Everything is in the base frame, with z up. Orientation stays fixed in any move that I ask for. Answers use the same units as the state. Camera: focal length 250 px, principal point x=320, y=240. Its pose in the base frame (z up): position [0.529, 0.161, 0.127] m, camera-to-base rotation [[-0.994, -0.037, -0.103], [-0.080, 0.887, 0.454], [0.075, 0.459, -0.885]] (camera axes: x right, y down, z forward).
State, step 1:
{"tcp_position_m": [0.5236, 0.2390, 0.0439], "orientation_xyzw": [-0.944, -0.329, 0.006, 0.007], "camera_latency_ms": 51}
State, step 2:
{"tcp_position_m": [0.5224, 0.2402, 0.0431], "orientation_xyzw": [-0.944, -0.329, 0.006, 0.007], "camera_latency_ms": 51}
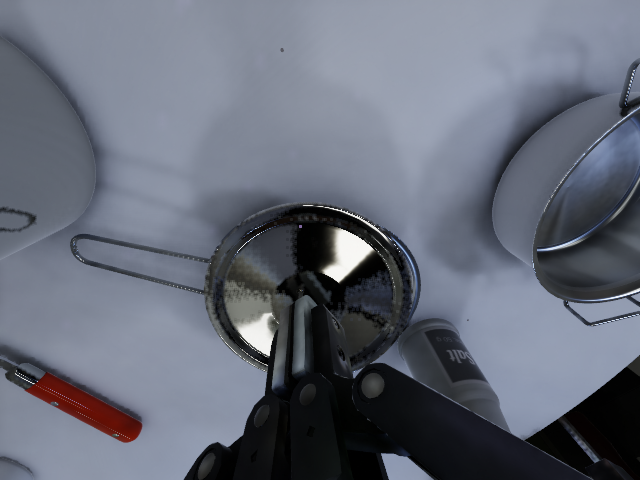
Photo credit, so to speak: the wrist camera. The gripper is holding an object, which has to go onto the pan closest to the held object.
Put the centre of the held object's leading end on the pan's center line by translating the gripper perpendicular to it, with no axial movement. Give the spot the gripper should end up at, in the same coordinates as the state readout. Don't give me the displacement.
[0.5156, 0.2480, 0.0431]

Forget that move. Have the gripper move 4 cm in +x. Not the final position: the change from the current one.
[0.0400, 0.0000, 0.0000]

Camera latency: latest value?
51 ms

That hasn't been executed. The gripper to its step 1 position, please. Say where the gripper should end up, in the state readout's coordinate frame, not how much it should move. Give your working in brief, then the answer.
Now at [0.5224, 0.2402, 0.0431]
Move by [0.0012, -0.0012, 0.0008]
x: 0.5224 + 0.0012 = 0.5236
y: 0.2402 - 0.0012 = 0.2390
z: 0.0431 + 0.0008 = 0.0439
Answer: [0.5236, 0.2390, 0.0439]
